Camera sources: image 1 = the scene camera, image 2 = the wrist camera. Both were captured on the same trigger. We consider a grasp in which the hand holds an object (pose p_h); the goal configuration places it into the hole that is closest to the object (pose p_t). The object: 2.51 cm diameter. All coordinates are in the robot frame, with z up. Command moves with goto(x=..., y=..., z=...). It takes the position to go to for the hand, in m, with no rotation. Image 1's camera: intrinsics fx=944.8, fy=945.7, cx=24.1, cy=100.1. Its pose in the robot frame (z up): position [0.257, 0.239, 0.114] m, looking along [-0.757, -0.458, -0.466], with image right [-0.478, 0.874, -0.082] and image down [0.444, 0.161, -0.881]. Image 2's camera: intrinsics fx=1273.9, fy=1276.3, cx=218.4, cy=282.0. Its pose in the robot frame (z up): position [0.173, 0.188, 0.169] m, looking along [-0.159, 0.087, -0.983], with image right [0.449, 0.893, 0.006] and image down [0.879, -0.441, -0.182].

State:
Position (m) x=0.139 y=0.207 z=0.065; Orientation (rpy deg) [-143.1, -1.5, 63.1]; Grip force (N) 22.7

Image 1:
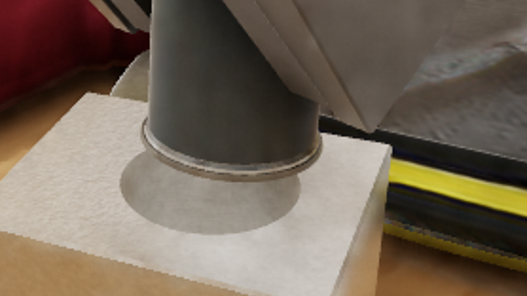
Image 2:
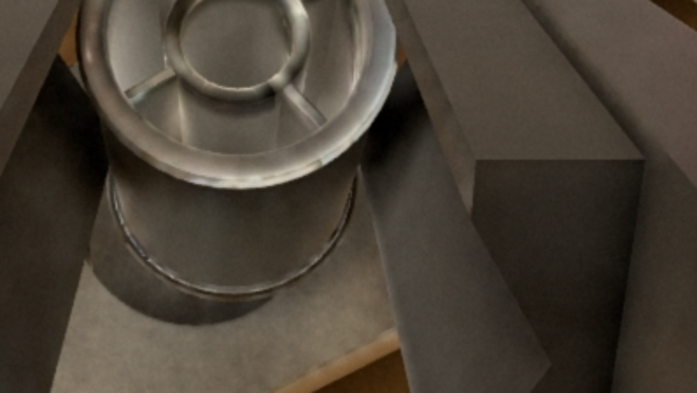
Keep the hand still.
goto(x=0.139, y=0.207, z=0.065)
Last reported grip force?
22.7 N
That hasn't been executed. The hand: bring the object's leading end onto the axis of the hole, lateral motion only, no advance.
goto(x=0.137, y=0.203, z=0.065)
